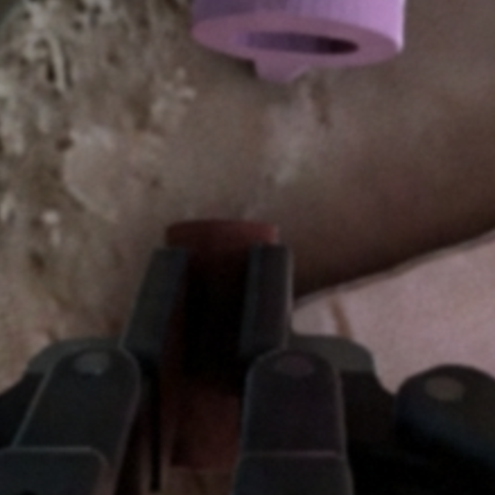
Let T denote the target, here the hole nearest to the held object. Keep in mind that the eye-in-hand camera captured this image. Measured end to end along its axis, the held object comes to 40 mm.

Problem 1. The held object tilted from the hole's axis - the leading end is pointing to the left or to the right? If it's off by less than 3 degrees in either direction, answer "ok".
Left
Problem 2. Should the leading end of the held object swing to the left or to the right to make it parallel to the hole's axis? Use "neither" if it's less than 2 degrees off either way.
Right
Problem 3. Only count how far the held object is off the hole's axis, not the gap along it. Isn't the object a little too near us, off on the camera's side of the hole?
No
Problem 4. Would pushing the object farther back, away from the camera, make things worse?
Yes
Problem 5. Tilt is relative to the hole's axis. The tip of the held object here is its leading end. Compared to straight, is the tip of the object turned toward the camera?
No
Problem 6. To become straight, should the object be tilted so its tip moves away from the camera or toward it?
It should be tilted so its tip moves toward the camera.
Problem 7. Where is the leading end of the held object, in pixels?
(221, 221)
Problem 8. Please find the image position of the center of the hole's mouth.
(294, 43)
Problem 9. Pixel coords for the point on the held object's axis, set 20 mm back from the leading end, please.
(218, 339)
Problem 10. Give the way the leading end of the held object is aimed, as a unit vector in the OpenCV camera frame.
[0.00, -0.95, 0.32]
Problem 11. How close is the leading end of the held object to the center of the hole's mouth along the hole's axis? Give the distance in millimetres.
32.7 mm
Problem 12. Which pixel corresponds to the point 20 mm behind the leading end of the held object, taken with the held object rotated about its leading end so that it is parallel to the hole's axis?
(209, 338)
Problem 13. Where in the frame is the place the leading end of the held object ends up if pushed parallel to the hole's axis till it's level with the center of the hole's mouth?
(239, 46)
